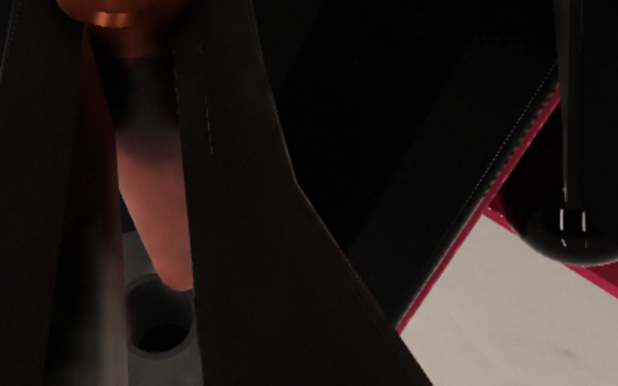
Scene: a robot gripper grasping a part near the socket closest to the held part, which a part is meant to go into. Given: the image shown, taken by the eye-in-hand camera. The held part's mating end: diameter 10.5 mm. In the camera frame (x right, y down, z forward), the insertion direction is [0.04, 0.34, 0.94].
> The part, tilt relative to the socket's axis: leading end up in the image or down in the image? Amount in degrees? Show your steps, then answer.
Leading end at (182, 271)
50 mm back along its center line: (152, 110)
If it were straight, that would be at (162, 153)
The difference has a component of 43.8 px up in the image
At about 9.62 px/mm, that's 43.8 / 9.62 = 4.6 mm
Its rear end leans asin(4.6 / 50) = 5° that way, so its leading end points down in the image
Final answer: 5° down
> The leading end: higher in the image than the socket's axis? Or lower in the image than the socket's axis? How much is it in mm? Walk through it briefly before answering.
Leading end at (182, 271), socket at (156, 316)
Gap along the axis ≈ 27.7 mm
Pushed straight in, it lands at (189, 312)
Its miss has a component of 3.8 px up in the image
Scale that way ≈ 6.35 px/mm
Offset = 3.8 / 6.35 = 0.6 mm
Final answer: 0.6 mm higher
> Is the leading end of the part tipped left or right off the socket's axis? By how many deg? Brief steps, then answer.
Leading end at (182, 271)
50 mm back along its center line: (152, 110)
If it were straight, that would be at (162, 153)
The difference has a component of 10.6 px left
At about 10.21 px/mm, that's 10.6 / 10.21 = 1.0 mm
Its rear end leans asin(1.0 / 50) = 1° that way, so its leading end points right
Final answer: 1° right
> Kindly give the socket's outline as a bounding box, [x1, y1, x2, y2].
[120, 280, 192, 352]
